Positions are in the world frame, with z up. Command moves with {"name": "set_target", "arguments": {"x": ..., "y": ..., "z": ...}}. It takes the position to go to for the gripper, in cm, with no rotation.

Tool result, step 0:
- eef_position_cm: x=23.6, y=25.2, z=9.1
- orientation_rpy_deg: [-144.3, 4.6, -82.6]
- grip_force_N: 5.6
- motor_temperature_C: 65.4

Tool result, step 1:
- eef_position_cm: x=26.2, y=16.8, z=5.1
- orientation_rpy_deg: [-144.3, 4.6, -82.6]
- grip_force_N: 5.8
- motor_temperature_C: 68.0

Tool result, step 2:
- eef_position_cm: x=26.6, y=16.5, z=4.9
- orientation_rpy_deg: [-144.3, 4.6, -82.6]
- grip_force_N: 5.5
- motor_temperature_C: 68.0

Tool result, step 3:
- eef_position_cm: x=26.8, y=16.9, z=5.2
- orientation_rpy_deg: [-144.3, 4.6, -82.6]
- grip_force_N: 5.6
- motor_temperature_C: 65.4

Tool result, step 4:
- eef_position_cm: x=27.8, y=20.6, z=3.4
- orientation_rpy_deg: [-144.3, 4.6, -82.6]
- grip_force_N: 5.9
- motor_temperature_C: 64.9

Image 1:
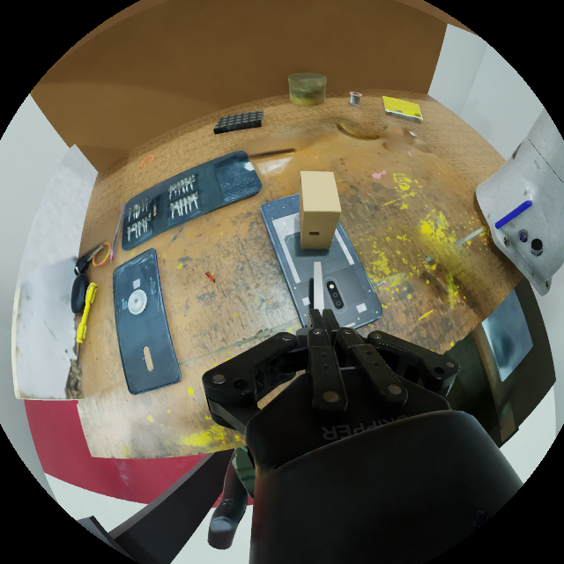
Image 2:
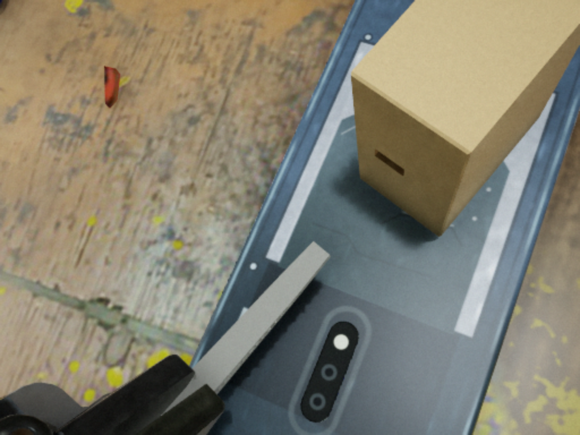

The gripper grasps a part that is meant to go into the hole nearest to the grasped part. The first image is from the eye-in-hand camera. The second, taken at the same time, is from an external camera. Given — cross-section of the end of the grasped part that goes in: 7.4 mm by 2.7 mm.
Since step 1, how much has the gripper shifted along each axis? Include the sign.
x=1.6, y=3.8, z=-1.7

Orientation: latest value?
[-144.3, 4.6, -82.6]

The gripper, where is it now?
x=27.8, y=20.6, z=3.4

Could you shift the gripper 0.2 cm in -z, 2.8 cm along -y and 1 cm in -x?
{"name": "set_target", "arguments": {"x": 26.8, "y": 17.8, "z": 3.2}}
